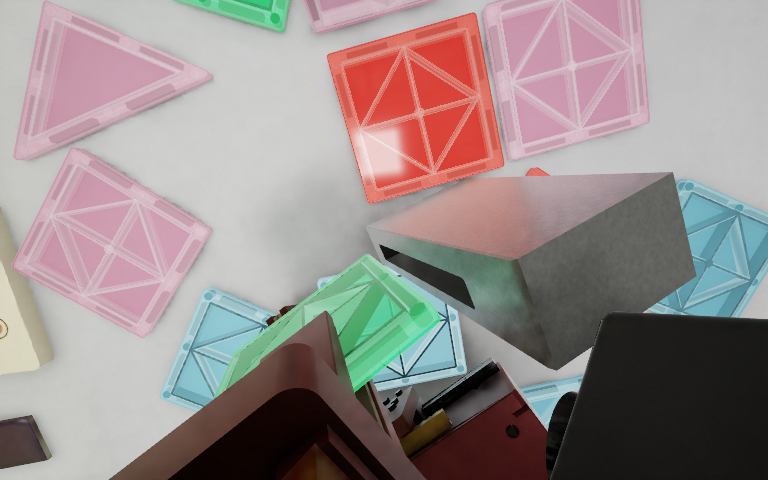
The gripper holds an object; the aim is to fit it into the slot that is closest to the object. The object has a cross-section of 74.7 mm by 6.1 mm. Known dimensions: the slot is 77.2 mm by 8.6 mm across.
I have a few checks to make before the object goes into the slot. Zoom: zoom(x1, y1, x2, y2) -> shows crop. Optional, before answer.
zoom(280, 120, 560, 400)
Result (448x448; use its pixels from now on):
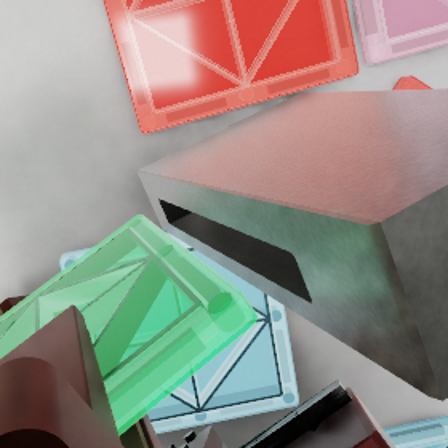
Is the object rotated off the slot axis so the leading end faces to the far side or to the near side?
near side
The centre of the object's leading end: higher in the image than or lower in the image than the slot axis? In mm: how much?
0.4 mm lower
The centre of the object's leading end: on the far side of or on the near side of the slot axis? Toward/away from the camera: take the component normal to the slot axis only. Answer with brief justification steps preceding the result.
Leading end at (182, 249), slot at (208, 233)
Gap along the axis ≈ 5.8 mm
Pushed straight in, it lands at (204, 237)
Its miss has a component of 6.2 px to the far side
Scale that way ≈ 1.05 px/mm
Offset = 6.2 / 1.05 = 5.9 mm
So: far side
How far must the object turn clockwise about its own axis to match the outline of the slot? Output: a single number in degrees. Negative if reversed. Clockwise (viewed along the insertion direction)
-2
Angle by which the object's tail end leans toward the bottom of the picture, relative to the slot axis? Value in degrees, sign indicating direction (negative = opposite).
10
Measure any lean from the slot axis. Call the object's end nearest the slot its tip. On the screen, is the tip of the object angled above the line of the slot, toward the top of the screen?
Yes
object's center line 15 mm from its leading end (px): (128, 289)
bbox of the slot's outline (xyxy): [157, 197, 314, 305]
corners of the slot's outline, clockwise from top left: (157, 197), (293, 252), (314, 305), (169, 223)
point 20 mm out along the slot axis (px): (126, 275)
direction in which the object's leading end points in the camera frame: [0.79, -0.59, 0.14]
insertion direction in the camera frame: [0.88, -0.43, 0.20]
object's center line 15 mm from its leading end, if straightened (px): (122, 279)
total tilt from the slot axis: 11°
